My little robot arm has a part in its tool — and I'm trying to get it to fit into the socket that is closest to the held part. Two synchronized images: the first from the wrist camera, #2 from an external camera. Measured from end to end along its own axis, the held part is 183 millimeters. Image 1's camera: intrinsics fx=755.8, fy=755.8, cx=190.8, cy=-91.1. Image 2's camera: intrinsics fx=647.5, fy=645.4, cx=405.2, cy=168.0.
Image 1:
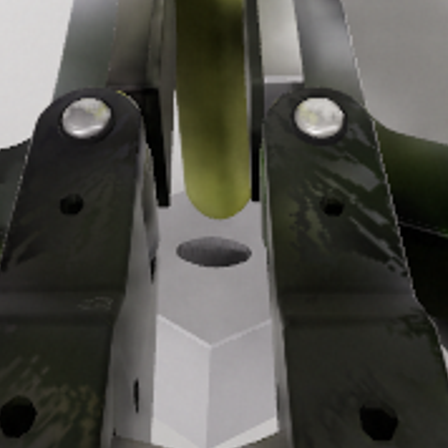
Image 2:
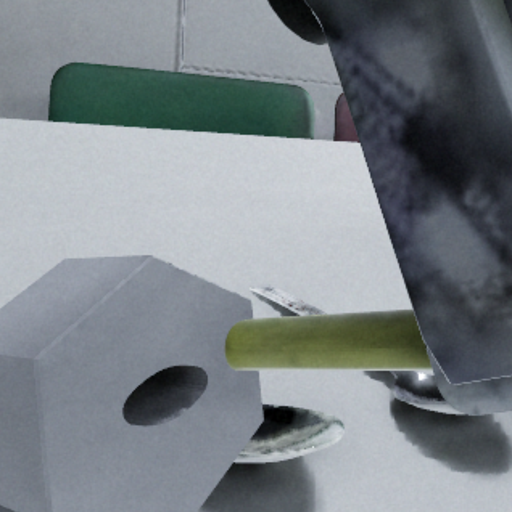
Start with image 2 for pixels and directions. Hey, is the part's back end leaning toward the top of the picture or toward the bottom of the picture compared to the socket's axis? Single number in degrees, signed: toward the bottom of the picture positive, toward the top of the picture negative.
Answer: -5
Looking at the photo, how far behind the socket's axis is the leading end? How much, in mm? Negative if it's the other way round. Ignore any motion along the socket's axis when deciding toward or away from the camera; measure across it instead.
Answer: -4.2
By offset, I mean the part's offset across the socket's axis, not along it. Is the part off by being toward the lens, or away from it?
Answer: Toward the lens, 4.2 mm.
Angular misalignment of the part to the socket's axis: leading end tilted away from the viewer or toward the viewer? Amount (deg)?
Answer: 3 degrees toward
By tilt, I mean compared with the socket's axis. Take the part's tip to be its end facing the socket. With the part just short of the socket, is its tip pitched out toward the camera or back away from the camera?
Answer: Out toward the camera
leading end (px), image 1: (220, 206)
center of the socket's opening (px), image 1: (213, 251)
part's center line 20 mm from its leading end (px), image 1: (215, 120)
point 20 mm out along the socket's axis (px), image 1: (217, 173)
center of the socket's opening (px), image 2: (167, 394)
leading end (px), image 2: (244, 343)
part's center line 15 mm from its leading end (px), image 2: (328, 341)
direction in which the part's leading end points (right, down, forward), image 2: [-0.85, 0.16, 0.50]
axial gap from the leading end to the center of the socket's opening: 20.1 mm
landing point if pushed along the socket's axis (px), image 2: (157, 337)
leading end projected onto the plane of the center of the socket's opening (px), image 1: (216, 288)
